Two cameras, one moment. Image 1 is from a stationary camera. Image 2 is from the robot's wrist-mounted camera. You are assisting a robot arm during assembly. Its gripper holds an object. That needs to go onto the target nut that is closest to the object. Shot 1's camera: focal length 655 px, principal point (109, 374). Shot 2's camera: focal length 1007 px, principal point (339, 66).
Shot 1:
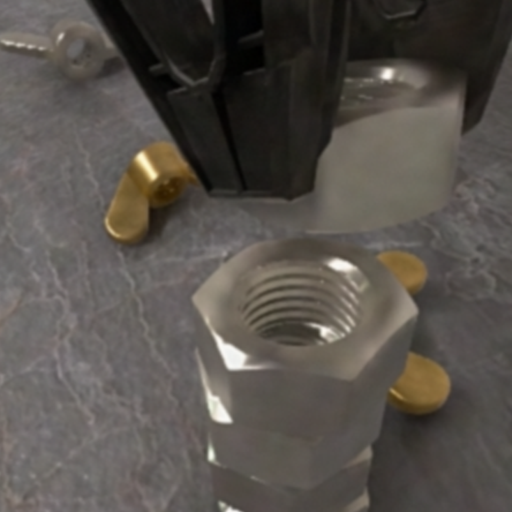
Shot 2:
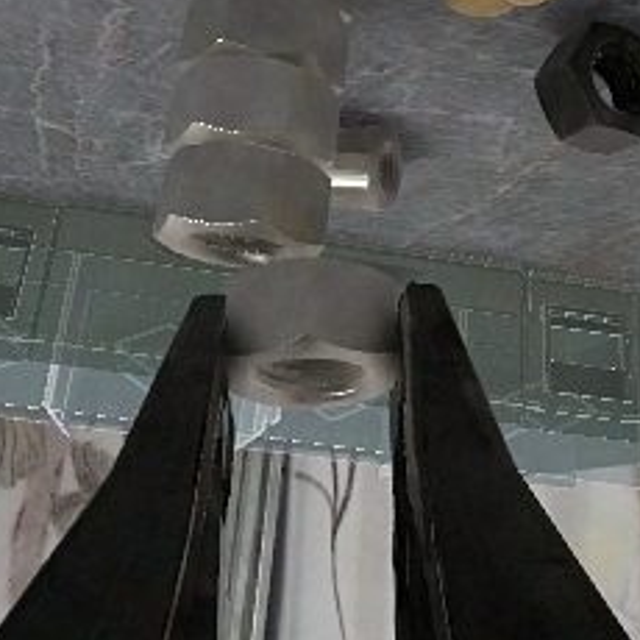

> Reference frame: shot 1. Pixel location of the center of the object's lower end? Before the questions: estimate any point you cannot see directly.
(345, 195)

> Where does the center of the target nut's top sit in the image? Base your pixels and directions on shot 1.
(300, 294)

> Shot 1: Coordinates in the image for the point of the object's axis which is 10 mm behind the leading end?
(346, 111)

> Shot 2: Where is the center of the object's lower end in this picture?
(309, 291)

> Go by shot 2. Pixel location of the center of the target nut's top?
(236, 250)

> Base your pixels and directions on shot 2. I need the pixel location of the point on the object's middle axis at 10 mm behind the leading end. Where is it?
(310, 360)

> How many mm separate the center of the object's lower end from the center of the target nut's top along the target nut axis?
6.1 mm

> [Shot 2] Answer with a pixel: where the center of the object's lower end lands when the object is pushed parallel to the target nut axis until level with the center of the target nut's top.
(314, 250)

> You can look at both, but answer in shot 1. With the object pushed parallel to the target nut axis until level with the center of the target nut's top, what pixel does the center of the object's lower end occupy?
(341, 234)

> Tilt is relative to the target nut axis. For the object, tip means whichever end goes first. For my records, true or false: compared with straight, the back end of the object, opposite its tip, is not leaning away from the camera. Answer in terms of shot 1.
False

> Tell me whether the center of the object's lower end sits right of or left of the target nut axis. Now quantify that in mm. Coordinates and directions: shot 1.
4.4 mm right

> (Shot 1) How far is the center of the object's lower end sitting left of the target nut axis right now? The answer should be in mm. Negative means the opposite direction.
-4.4

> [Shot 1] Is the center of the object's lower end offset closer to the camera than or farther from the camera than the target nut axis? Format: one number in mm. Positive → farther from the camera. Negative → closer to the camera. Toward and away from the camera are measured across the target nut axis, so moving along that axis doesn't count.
11.8

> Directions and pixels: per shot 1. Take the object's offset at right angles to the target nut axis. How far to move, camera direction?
11.8 mm toward the camera.

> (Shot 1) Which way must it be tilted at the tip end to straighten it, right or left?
left

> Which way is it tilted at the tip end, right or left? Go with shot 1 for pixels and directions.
right

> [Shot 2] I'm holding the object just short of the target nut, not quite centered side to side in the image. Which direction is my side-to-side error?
Rightward.

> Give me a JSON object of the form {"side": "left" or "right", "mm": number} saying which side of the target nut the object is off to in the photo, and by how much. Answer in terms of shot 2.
{"side": "right", "mm": 11.3}
